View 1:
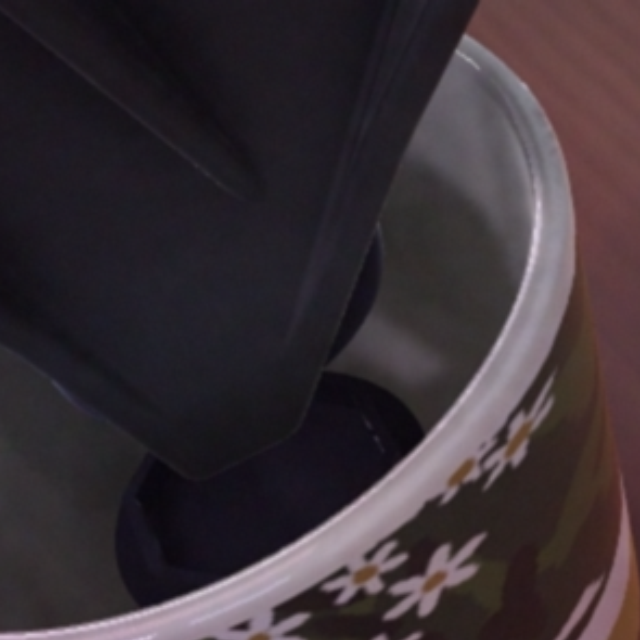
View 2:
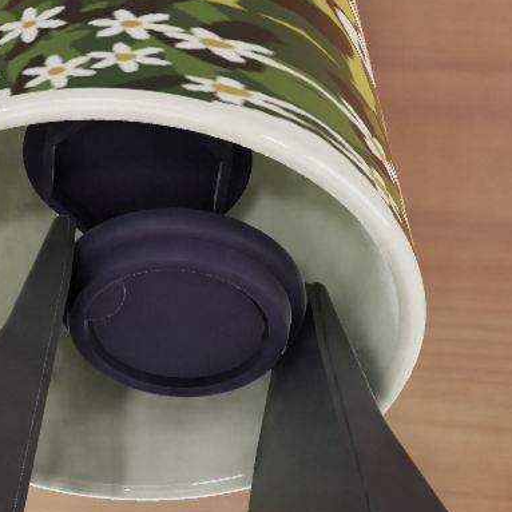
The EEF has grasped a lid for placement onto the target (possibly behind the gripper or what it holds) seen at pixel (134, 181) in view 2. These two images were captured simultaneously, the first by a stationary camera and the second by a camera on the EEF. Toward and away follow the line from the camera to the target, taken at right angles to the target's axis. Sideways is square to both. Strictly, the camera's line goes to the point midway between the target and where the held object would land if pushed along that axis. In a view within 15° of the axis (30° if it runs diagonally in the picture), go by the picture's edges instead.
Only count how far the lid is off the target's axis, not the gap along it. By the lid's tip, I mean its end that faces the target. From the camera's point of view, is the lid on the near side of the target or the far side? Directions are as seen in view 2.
The far side.
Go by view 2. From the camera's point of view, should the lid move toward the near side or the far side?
Toward the near side.
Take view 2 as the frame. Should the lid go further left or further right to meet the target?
left
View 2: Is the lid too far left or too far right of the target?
right
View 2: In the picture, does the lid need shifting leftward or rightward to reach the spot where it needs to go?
It needs shifting leftward.
